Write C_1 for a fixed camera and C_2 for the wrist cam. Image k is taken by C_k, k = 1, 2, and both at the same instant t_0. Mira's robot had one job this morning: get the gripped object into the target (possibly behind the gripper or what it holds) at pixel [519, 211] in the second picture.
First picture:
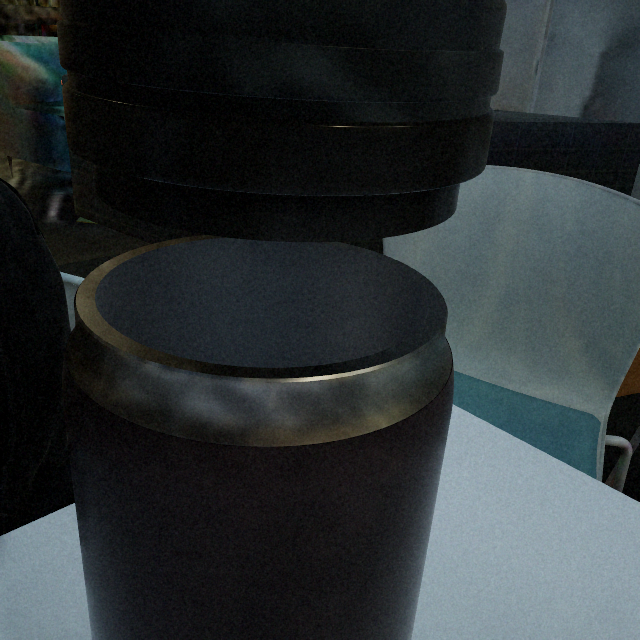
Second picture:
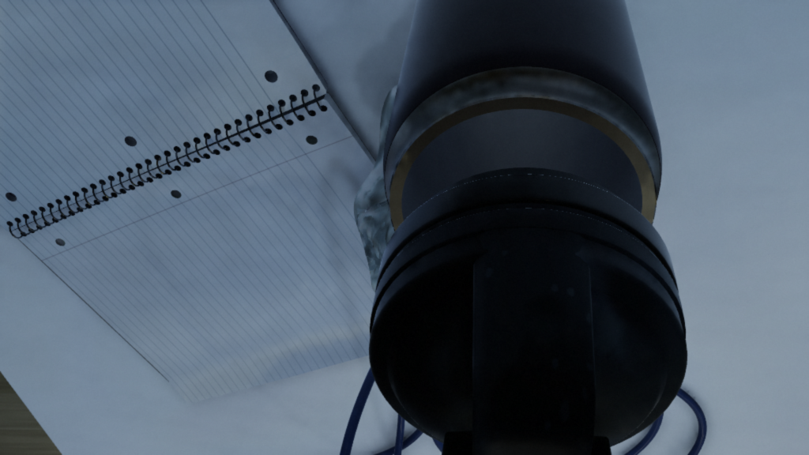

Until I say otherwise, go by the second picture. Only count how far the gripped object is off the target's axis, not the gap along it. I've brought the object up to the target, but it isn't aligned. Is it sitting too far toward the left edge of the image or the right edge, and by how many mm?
The right edge, 0.6 mm
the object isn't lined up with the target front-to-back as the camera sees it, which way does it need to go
forward, toward the camera
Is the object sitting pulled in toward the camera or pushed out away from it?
Pushed out away from the camera, 2.9 mm.
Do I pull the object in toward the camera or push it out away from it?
Pull it in toward the camera, 2.9 mm.
